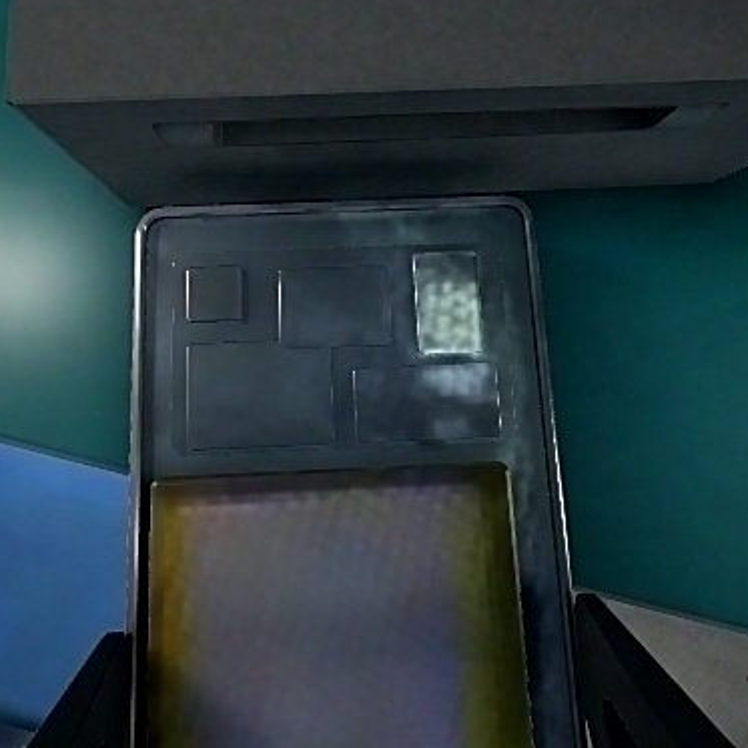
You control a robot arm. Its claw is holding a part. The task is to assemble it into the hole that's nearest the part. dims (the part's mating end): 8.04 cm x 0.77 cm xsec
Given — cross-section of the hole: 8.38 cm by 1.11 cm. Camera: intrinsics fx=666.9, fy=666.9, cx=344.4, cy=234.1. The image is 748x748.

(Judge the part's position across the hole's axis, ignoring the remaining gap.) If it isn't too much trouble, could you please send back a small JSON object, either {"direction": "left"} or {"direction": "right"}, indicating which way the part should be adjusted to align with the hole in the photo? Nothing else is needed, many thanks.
{"direction": "right"}
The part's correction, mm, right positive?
21.2 mm
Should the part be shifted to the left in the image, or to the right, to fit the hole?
It should be shifted to the right.
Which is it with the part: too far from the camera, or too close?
Too far from the camera, 17.1 mm.
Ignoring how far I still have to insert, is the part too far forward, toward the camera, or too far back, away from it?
It's too far back.
